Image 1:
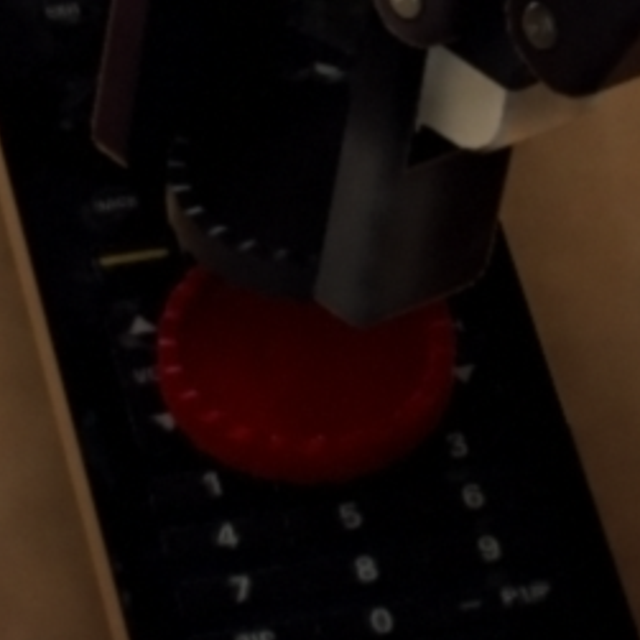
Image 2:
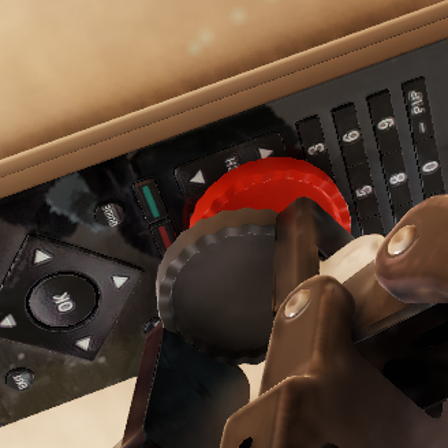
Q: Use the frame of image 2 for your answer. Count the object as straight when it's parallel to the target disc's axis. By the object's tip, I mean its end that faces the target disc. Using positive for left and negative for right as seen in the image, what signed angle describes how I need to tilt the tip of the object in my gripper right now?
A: 7°
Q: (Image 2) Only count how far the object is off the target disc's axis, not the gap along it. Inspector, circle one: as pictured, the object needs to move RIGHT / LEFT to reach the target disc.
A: Right
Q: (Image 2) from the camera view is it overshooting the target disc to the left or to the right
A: to the left
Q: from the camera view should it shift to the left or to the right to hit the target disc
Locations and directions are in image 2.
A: to the right
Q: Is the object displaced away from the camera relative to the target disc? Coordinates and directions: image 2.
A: No
